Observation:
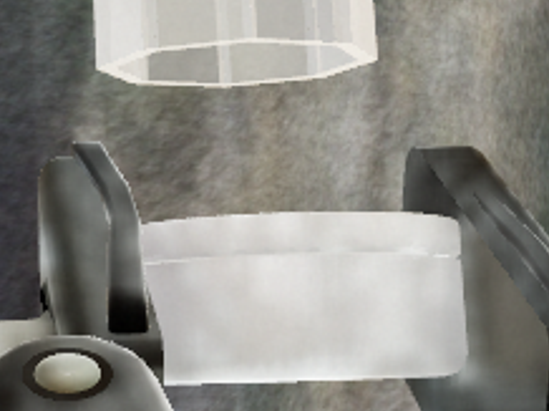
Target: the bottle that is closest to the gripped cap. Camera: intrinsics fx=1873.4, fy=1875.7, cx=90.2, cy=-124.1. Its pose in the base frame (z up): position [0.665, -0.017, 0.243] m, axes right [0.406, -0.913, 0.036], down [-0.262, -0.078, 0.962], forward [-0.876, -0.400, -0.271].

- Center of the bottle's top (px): (238, 64)
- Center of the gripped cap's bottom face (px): (283, 228)
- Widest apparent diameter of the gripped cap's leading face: 347 px
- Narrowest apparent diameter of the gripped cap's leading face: 29 px
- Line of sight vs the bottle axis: 80°
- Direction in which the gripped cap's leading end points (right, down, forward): [-0.03, -0.96, 0.27]
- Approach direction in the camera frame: [-0.04, -0.96, 0.27]
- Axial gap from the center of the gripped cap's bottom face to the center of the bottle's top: 13.2 mm
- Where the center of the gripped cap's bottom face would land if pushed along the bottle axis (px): (273, 70)
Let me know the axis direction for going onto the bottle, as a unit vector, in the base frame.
[0.00, 0.00, -1.00]
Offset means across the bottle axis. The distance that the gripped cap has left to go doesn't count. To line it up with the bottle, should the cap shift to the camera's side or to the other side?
the camera's side
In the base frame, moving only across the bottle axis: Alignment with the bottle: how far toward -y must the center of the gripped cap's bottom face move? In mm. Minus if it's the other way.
-4.3
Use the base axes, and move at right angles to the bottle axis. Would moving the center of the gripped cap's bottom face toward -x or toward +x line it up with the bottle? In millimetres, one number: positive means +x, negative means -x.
+1.7
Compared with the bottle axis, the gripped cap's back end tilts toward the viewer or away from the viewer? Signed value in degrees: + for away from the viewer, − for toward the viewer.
0
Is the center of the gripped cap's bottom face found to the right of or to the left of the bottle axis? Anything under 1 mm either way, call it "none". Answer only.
Right
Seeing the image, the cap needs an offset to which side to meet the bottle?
The left
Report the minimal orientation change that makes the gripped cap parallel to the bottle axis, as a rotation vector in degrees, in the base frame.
[0, 0, 0]
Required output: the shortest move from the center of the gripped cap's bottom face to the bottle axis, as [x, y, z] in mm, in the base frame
[1.7, 4.3, 0.0]
